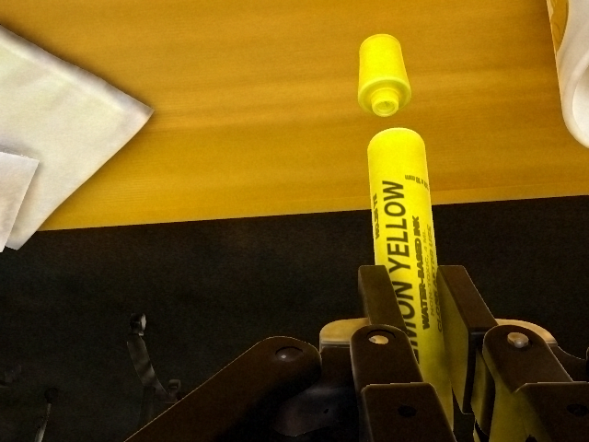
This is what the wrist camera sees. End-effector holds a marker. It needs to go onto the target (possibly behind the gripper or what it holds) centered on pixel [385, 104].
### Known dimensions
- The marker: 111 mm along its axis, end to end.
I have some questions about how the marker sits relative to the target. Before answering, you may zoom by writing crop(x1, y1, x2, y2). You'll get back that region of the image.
crop(290, 80, 460, 250)
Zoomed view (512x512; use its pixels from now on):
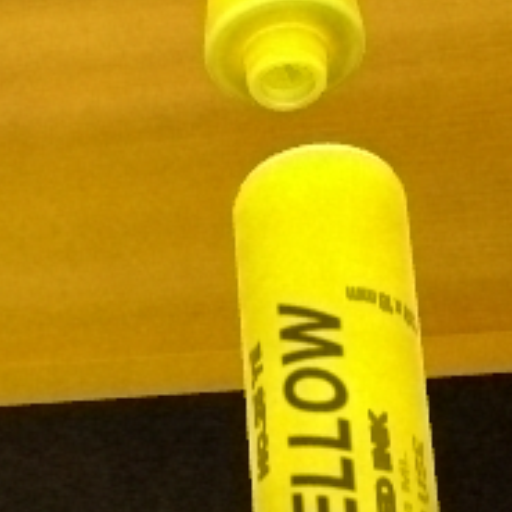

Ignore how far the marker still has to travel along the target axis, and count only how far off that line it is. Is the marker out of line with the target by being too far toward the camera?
Yes

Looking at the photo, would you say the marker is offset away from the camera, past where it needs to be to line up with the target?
No

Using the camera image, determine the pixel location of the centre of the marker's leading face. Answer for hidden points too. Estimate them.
(317, 197)

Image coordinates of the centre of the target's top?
(286, 74)

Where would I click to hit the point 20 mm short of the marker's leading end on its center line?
(331, 347)

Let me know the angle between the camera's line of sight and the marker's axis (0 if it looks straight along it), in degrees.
49

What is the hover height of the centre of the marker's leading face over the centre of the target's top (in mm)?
21

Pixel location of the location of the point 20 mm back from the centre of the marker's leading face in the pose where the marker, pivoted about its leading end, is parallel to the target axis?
(333, 347)

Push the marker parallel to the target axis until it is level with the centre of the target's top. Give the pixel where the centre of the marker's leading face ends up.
(303, 55)
